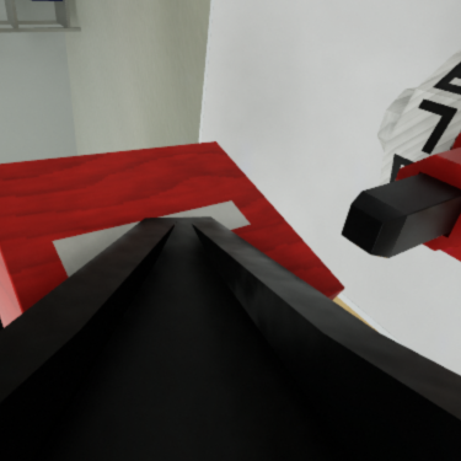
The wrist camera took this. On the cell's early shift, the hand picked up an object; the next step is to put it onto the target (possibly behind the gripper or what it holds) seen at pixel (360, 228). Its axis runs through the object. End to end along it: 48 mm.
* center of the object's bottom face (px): [251, 235]
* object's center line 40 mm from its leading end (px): [64, 293]
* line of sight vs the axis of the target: 41°

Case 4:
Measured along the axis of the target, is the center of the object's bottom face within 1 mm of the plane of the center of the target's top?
no
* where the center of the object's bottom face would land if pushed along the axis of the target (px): [337, 208]

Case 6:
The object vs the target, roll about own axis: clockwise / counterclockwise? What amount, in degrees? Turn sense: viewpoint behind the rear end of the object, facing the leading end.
clockwise, 13°

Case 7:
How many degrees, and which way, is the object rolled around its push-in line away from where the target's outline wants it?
13° clockwise.

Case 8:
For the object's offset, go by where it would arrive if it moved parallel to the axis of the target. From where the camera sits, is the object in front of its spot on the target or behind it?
behind

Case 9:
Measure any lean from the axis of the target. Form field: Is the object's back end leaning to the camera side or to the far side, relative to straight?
The back end leans 8° to the camera side.

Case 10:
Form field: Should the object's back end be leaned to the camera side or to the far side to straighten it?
The back end should be leaned 8° to the far side.
